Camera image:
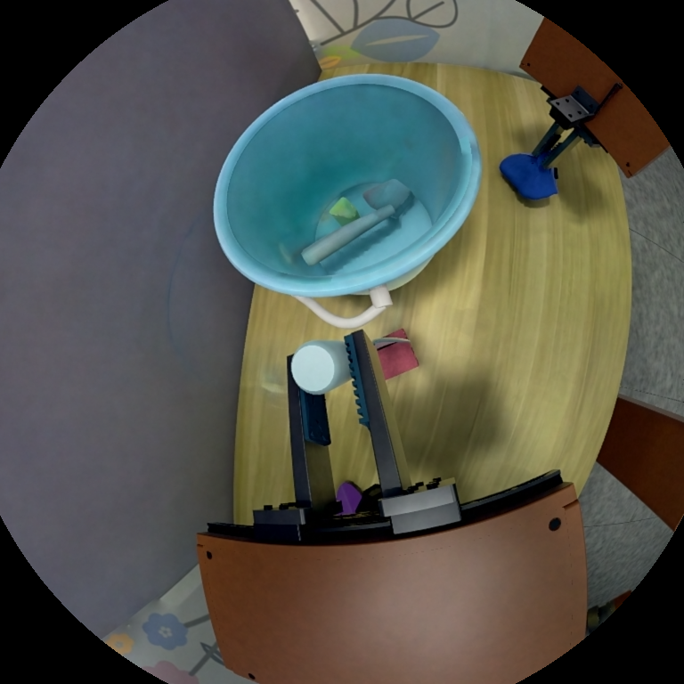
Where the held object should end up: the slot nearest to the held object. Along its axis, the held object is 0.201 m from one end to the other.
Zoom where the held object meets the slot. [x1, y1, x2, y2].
[330, 300, 430, 400]
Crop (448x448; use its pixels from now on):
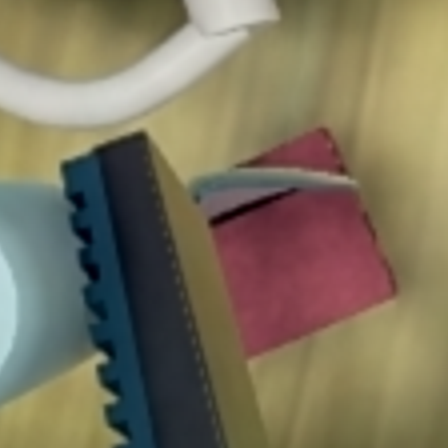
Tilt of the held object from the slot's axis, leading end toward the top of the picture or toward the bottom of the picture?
Down
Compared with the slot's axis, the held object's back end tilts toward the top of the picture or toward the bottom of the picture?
Up
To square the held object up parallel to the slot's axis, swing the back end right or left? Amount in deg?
0°
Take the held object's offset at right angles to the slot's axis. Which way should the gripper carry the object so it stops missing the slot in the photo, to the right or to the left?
It should carry it to the left.
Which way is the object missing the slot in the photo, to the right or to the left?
It's missing it to the right.
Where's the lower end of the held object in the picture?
(221, 209)
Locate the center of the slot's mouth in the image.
(220, 210)
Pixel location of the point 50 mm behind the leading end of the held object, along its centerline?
(186, 213)
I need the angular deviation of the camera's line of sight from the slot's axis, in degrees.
9°
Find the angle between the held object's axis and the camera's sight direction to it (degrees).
8°
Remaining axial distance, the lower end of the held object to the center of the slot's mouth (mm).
Unclear when looking along the axis: probably 0 to 21 mm. A look from the side would settle it.
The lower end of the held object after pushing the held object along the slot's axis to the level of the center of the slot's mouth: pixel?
(226, 208)
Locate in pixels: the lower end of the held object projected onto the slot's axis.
(215, 212)
